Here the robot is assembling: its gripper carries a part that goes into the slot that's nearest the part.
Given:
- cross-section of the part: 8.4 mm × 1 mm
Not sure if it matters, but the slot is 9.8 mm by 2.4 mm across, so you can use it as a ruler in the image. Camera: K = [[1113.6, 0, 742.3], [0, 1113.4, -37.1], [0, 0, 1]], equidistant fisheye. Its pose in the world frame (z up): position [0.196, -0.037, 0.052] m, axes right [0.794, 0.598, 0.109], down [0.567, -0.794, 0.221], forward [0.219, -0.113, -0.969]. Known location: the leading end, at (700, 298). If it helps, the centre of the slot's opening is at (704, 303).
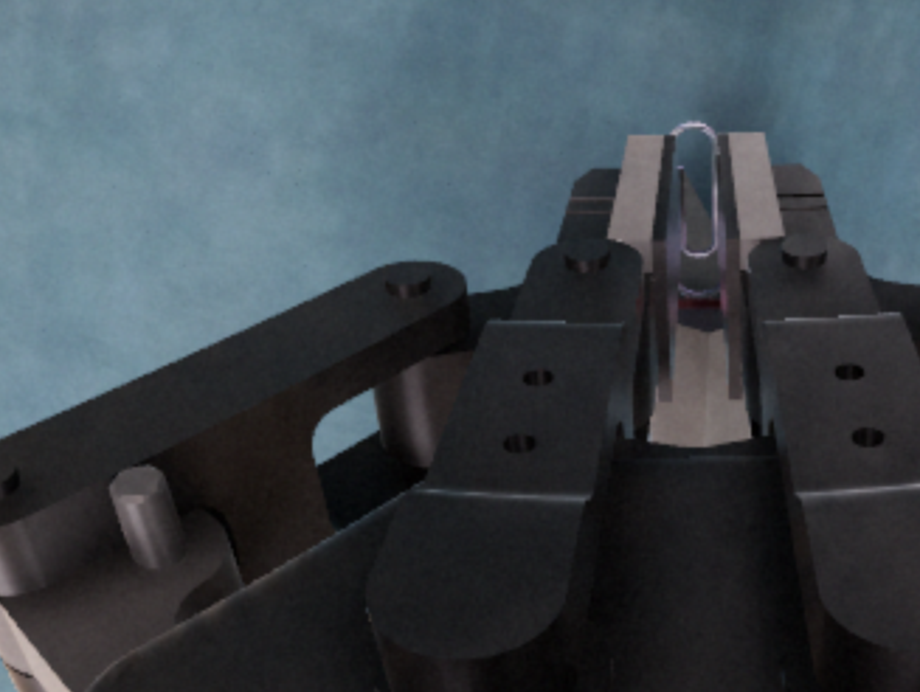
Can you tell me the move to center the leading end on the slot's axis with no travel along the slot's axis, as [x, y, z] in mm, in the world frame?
[0.4, 0.3, 1.5]

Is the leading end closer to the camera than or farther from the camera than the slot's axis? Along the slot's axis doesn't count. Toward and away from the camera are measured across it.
Farther

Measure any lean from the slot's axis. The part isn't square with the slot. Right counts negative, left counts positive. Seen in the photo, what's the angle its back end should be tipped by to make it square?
-4.1°

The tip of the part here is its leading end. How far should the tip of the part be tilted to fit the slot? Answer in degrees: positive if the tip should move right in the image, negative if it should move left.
-4.1°

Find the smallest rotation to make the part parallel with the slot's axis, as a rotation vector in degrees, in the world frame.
[1, 1, -4]

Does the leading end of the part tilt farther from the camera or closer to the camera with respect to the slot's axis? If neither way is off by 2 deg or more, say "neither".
neither

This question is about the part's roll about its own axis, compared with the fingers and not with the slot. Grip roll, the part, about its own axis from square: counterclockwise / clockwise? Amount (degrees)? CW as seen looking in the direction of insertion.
Counterclockwise, 3.3 deg
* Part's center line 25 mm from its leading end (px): (696, 146)
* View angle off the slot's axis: 59.9 deg
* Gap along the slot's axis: 0 mm
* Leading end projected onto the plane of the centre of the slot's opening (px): (700, 298)
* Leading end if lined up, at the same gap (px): (704, 303)
